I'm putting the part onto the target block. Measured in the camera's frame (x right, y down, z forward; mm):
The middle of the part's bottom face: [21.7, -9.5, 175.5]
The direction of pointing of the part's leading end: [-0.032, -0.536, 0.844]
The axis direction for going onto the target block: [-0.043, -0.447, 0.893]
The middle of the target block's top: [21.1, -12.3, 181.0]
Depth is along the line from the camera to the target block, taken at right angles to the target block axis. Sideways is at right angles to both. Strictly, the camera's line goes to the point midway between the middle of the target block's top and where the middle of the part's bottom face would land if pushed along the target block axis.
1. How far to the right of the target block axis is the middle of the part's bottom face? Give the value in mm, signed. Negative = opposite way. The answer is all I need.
+0.3
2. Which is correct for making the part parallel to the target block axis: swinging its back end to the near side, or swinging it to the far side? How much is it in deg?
5 degrees to the near side
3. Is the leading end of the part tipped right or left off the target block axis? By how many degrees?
3 degrees right
